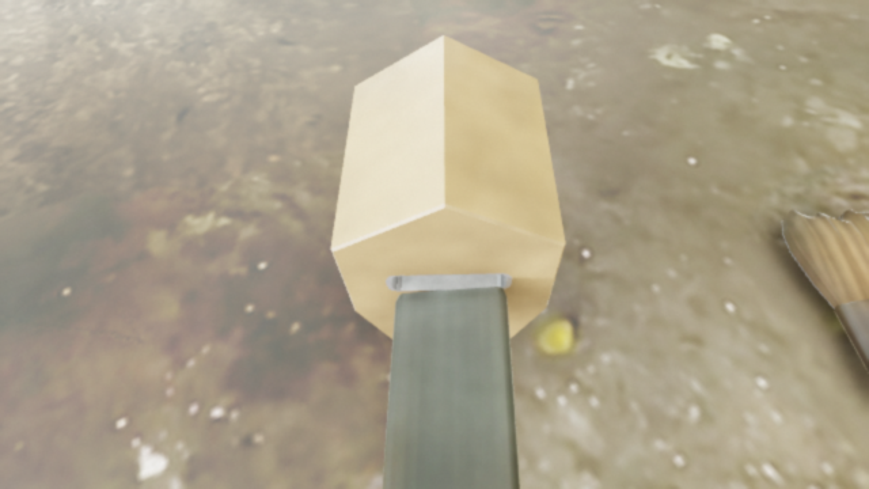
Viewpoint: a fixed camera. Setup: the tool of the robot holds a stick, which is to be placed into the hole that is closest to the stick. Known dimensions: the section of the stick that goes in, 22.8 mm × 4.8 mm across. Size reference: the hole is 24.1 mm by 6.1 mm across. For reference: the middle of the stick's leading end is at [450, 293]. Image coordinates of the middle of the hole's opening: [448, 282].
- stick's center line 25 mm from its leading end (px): [450, 418]
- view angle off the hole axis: 60°
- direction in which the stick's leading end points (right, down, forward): [0.02, -0.83, 0.56]
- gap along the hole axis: 2.7 mm
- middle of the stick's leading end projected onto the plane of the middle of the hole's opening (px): [450, 282]
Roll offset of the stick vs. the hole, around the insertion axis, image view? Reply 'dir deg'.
ccw 8
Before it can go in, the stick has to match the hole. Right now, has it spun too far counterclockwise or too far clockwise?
counterclockwise
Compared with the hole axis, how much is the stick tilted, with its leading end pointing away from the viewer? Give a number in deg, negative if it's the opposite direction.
0
